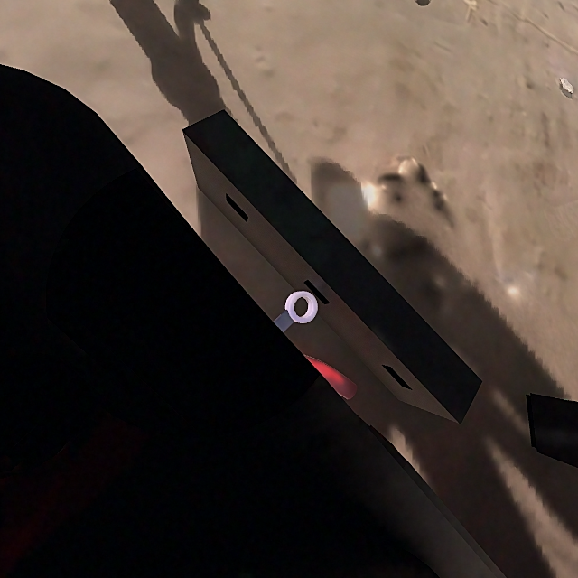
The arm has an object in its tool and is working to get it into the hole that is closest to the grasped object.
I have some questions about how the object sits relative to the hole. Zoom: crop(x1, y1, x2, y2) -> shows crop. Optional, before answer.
crop(270, 240, 370, 340)
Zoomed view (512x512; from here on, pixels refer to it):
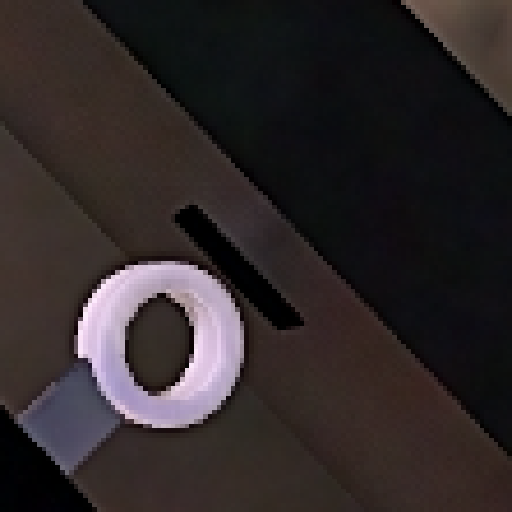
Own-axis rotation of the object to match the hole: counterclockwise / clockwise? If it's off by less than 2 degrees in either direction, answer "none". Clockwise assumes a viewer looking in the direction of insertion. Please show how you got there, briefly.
Across its leading end, its midline runs from (189, 256) to (240, 320)
Matched to the hole, that would run from (186, 257) to (243, 320)
So it's rolled about 12° clockwise
Answer: counterclockwise
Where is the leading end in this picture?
(215, 289)
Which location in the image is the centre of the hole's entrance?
(237, 269)
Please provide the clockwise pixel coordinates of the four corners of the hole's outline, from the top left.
(171, 218), (191, 200), (307, 323), (279, 334)
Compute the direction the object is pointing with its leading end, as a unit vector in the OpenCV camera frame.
[0.71, -0.66, 0.25]
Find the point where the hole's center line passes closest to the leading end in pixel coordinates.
(216, 289)
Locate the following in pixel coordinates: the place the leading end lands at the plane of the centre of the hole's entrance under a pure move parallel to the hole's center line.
(235, 268)
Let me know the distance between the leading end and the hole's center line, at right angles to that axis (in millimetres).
0.3 mm
